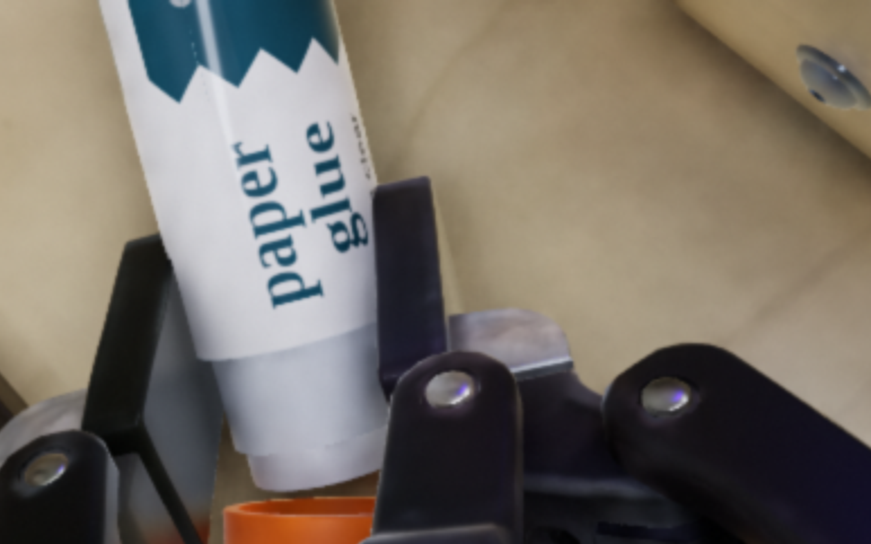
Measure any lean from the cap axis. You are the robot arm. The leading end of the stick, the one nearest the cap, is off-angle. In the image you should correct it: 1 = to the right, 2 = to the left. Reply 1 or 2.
2
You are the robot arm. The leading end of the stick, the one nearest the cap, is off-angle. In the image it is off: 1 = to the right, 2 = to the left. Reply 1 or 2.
1
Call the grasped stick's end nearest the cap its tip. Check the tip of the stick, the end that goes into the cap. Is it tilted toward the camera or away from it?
Away from it
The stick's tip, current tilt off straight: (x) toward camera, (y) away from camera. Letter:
y
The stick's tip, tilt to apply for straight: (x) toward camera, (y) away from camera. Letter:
x
